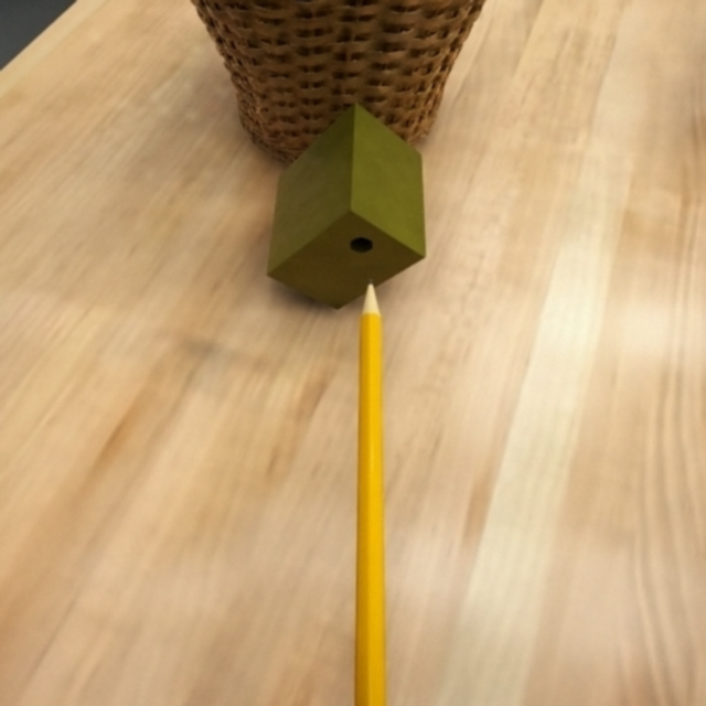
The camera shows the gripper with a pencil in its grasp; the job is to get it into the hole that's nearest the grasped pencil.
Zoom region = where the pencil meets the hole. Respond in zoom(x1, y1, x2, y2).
zoom(280, 180, 490, 390)
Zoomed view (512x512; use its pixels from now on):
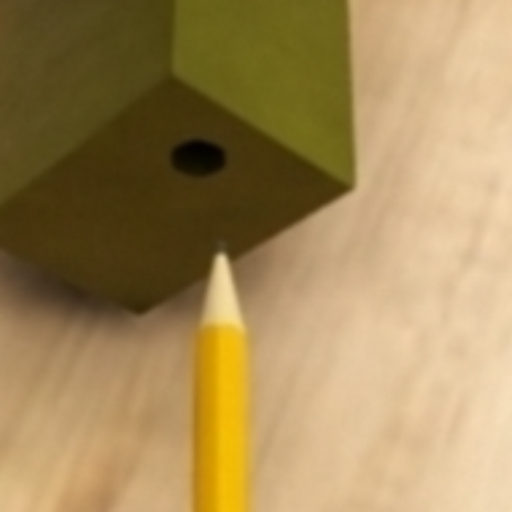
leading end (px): (220, 241)
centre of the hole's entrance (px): (198, 158)
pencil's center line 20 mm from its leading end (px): (220, 350)
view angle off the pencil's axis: 49°
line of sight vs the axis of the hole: 51°
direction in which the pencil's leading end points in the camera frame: [0.02, -0.83, 0.55]
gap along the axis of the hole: 20.6 mm
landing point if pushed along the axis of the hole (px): (222, 132)

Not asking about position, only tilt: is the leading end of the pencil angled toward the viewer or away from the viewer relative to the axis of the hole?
away

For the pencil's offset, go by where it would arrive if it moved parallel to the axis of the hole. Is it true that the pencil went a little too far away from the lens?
No

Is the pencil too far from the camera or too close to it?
Too close to the camera, by 6.5 mm.
